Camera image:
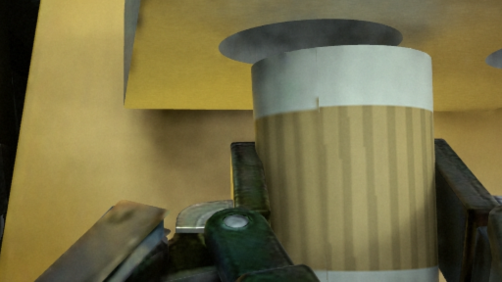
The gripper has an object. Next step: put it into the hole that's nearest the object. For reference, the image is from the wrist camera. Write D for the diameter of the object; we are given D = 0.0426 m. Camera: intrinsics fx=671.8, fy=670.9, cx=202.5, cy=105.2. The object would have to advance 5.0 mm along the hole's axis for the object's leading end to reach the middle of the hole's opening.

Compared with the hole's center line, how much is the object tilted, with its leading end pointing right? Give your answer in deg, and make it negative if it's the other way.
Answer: 0
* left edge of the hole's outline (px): (219, 51)
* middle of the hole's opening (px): (308, 45)
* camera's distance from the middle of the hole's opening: 16.6 cm

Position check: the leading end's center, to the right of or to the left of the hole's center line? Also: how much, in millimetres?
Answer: right, 7.0 mm
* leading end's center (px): (338, 65)
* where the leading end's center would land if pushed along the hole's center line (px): (337, 45)
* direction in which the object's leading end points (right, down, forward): [-0.01, -0.99, 0.15]

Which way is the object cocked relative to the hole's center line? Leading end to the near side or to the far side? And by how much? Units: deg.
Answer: near side, 1°

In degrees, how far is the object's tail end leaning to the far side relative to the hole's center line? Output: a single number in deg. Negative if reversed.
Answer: +1
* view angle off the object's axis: 78°
